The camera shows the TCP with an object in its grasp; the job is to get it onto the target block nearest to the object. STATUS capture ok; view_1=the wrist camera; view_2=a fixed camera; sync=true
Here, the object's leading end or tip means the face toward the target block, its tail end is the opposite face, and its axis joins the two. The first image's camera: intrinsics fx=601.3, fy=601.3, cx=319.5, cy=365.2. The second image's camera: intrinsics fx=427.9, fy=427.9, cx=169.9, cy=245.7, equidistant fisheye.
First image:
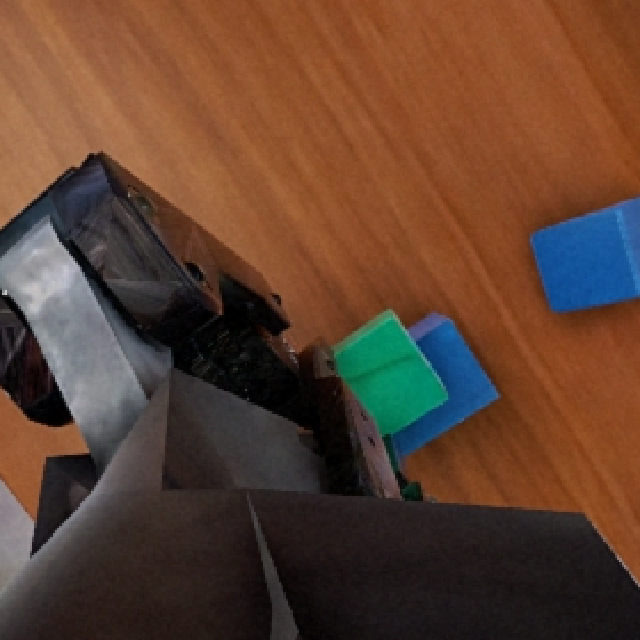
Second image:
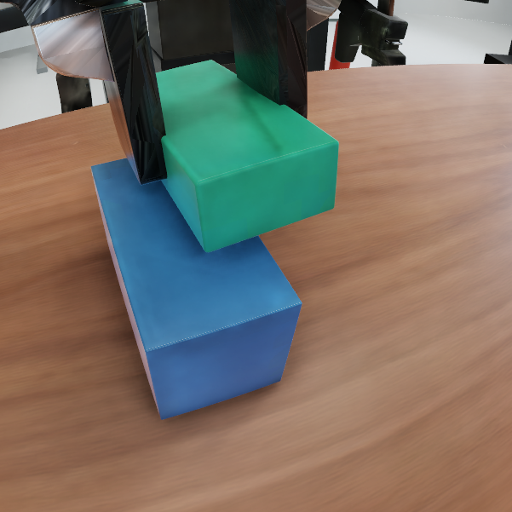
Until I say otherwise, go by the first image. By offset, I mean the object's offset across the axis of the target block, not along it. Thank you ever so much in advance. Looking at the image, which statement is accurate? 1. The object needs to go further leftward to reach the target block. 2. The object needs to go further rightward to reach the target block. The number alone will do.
2
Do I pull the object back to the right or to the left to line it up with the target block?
right
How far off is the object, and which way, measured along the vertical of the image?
3.9 mm toward the top
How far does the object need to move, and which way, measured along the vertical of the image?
3.9 mm toward the bottom
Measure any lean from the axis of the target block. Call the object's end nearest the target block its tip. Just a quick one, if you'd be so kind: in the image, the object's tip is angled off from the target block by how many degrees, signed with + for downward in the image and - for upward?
-5.8°
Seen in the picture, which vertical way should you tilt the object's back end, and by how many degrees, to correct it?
Up, 5.8°
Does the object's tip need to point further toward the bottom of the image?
Yes
